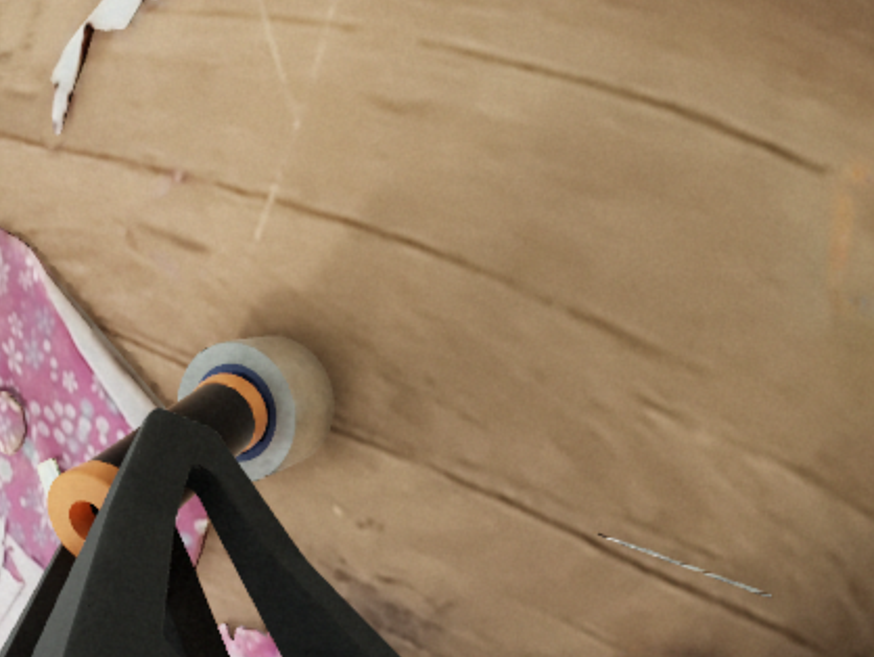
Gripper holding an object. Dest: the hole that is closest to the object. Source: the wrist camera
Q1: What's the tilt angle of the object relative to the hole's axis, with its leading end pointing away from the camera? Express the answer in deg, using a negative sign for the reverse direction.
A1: +4.1
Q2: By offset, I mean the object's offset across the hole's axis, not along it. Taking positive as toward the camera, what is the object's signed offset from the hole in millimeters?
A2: +1.5 mm
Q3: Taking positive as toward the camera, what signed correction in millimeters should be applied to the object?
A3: -1.5 mm
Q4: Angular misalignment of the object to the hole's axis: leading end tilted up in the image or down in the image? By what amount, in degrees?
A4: Up, 11.7°
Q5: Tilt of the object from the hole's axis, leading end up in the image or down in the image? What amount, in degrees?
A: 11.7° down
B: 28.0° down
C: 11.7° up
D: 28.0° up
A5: C
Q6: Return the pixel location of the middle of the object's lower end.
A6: (230, 411)
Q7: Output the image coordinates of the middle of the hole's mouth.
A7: (233, 413)
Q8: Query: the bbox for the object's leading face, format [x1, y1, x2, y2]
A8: [195, 373, 267, 448]
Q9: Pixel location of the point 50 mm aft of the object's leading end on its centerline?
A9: (111, 504)
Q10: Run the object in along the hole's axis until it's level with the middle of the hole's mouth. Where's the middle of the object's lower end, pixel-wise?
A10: (237, 409)
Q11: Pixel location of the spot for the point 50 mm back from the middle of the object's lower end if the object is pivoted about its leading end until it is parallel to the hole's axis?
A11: (77, 455)
